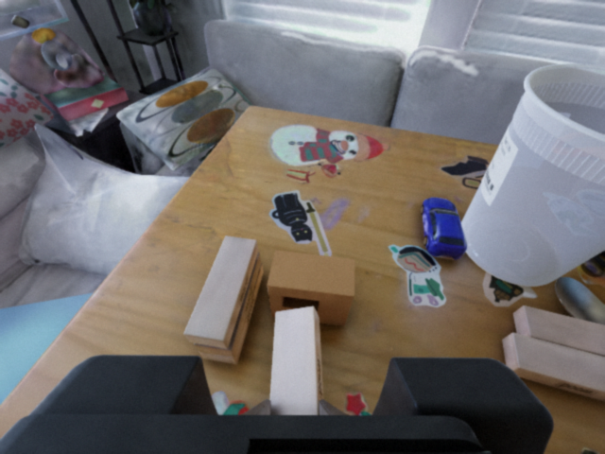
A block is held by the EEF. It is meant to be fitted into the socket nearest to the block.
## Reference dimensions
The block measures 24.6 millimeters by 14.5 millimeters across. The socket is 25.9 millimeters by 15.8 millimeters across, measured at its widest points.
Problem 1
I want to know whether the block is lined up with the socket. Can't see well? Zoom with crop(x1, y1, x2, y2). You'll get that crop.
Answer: crop(170, 190, 420, 440)
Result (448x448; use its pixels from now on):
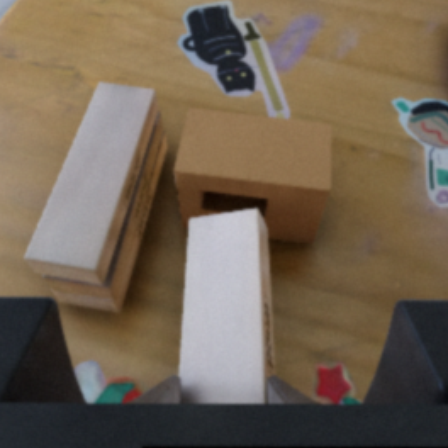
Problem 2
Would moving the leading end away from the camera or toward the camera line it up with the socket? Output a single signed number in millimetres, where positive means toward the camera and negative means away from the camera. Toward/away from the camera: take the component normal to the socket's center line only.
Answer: -14.1
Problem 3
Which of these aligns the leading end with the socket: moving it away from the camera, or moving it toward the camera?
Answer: away
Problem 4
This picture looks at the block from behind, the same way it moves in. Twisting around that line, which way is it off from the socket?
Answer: Counterclockwise.
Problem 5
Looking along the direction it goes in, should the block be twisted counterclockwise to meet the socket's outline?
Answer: No.
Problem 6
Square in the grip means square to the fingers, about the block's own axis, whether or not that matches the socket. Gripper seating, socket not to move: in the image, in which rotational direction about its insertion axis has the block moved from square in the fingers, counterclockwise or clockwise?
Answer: Counterclockwise
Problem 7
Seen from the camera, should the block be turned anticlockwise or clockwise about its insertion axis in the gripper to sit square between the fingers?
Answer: Clockwise
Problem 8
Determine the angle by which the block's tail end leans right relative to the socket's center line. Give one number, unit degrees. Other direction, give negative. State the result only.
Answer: 7
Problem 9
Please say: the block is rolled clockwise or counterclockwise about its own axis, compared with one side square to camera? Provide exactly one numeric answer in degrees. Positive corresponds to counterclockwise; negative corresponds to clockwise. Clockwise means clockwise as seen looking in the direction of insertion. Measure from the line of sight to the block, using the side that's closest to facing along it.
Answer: 16
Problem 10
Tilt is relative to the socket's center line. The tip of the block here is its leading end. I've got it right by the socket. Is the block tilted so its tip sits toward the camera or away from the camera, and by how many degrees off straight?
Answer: Tip away from the camera, 6°
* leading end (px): (228, 222)
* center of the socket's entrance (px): (233, 204)
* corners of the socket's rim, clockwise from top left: (199, 190), (268, 198), (265, 217), (200, 209)
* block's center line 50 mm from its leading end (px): (228, 385)
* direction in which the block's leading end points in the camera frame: [-0.01, -0.69, 0.72]
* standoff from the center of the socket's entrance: 13.9 mm
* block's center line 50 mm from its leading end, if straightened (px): (204, 387)
